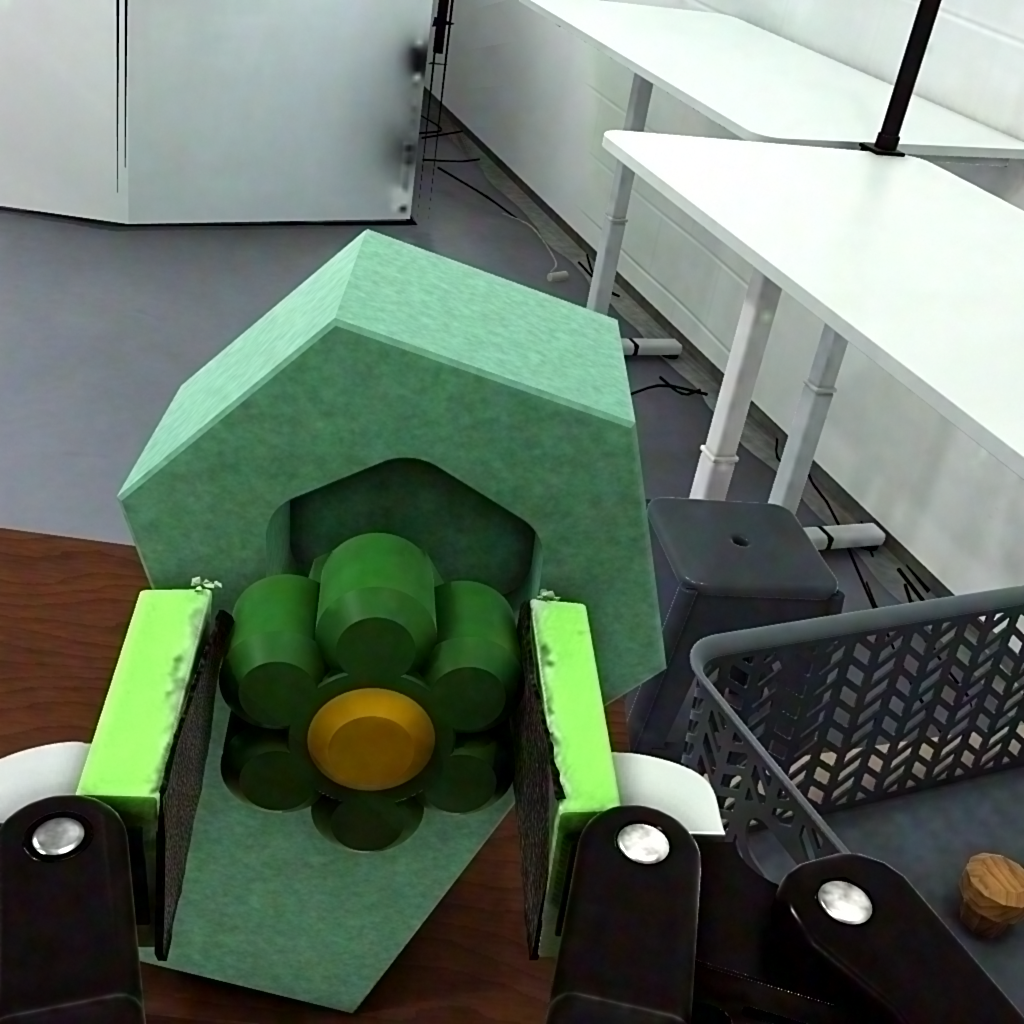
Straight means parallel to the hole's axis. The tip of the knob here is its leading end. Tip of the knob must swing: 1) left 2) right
2
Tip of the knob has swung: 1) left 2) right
1
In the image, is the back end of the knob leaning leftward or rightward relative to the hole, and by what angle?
Rightward, 4.7°
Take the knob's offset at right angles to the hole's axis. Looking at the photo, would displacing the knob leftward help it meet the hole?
No
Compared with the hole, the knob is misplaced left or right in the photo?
Left
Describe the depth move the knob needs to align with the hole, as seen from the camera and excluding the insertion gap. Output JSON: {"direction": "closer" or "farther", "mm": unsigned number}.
{"direction": "closer", "mm": 0.9}
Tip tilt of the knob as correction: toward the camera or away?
As correction, the tip should be tilted 4.6° toward the camera.
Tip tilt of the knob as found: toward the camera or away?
As found, the tip is tilted 4.6° away from the camera.
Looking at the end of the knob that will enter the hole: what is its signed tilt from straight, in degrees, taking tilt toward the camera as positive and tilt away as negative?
-4.6°
